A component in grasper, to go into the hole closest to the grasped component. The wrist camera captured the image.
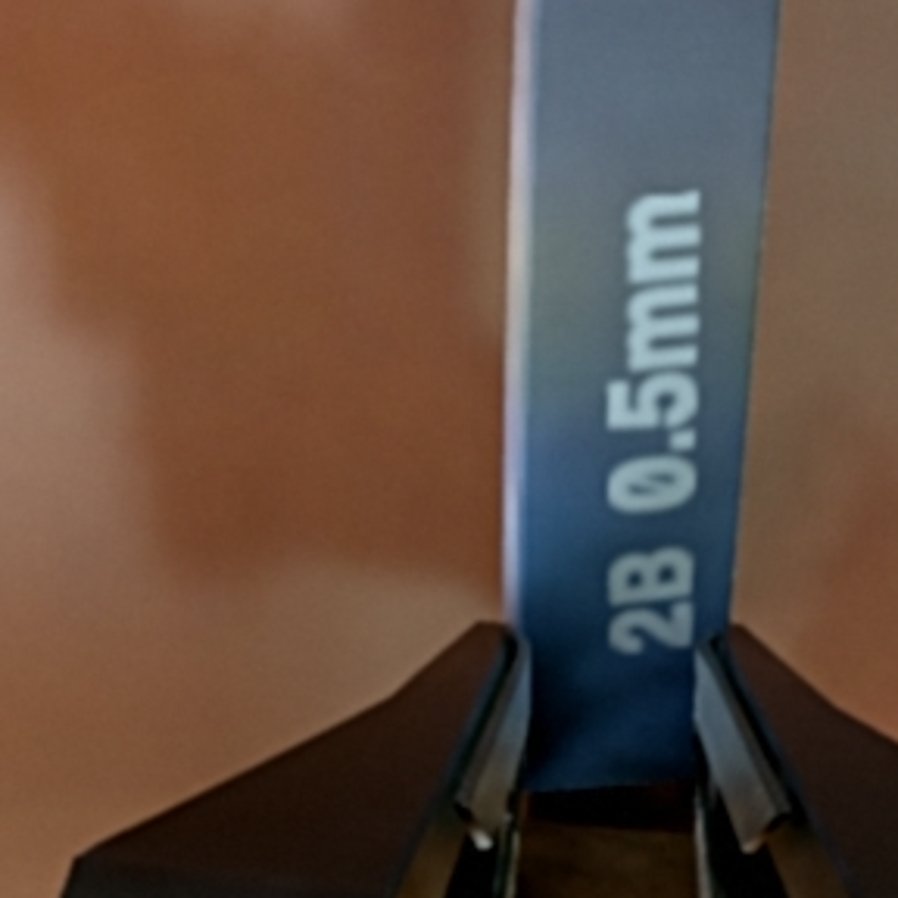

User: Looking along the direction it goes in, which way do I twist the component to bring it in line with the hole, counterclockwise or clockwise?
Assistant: Twist it 14.6° clockwise.
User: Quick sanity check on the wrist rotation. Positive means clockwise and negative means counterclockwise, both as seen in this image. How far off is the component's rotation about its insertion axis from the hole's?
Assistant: -14.6°
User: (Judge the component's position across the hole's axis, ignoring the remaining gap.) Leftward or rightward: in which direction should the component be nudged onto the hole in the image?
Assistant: Rightward
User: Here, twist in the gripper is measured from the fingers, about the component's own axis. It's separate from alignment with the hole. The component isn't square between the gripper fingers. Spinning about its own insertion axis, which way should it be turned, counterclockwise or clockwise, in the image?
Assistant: clockwise
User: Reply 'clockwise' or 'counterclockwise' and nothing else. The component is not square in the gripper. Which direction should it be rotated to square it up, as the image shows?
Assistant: clockwise
